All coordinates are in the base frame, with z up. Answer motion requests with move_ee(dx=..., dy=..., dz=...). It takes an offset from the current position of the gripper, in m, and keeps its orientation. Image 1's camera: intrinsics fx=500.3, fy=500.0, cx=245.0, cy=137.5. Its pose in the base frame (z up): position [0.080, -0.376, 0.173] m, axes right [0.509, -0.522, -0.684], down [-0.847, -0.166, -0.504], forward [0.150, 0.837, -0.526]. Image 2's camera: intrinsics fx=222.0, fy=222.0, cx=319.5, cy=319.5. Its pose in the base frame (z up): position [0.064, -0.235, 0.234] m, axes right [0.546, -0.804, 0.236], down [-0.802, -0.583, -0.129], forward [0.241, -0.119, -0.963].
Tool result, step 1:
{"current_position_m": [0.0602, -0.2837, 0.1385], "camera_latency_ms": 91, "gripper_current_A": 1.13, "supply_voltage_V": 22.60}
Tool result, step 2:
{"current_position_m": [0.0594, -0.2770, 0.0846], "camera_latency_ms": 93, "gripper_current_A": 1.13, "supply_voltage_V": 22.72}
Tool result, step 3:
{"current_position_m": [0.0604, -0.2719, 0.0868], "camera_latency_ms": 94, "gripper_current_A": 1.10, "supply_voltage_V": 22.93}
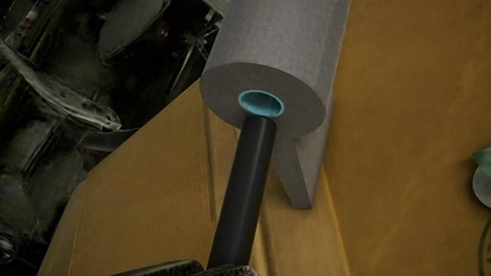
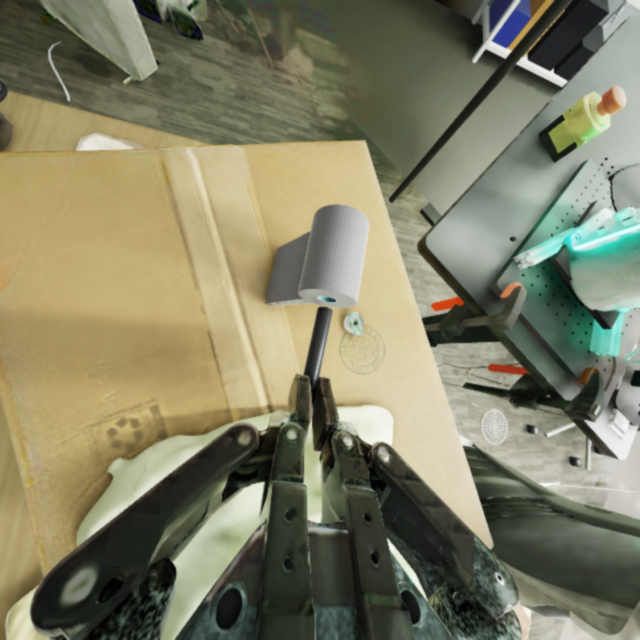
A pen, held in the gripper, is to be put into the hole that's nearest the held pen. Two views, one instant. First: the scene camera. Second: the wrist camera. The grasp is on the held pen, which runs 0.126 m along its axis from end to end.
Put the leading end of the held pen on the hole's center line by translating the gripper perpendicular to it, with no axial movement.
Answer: move_ee(dx=-0.0001, dy=0.0003, dz=0.0016)
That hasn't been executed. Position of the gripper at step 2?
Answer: [0.0594, -0.2770, 0.0846]
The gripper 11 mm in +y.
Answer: move_ee(dx=0.0000, dy=0.0110, dz=0.0000)
